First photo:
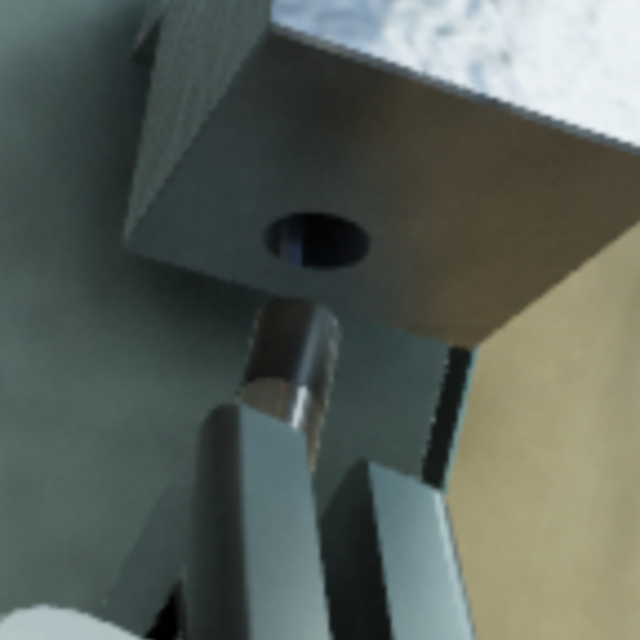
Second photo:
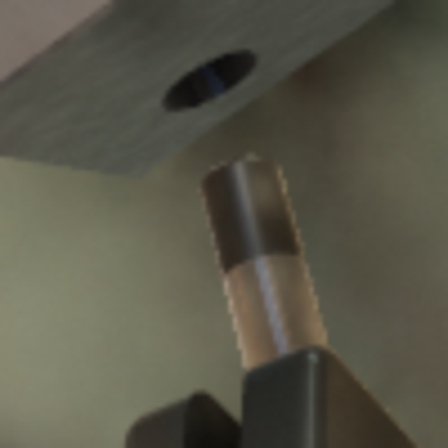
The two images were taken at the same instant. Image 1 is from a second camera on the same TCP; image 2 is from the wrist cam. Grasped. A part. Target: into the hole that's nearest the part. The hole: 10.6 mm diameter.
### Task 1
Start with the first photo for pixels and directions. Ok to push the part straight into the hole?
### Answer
Not yet. Tilt the part's tail end 6 degrees right and 13 degrees farther from the camera, pivoting on its leading end. Move the part 1.1 mm right and 1.5 mm farther from the camera. Then push it straight in.
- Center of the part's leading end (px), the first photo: (299, 318)
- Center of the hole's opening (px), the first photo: (317, 241)
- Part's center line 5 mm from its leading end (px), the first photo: (290, 359)
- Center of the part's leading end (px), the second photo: (237, 169)
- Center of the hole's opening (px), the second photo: (210, 81)
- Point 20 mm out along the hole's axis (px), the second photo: (306, 258)
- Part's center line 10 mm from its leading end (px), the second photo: (263, 266)
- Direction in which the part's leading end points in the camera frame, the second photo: [-0.24, -0.84, 0.48]
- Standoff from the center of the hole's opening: 9.3 mm
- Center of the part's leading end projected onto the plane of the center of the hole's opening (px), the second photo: (193, 88)
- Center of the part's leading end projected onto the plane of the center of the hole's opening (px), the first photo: (306, 233)
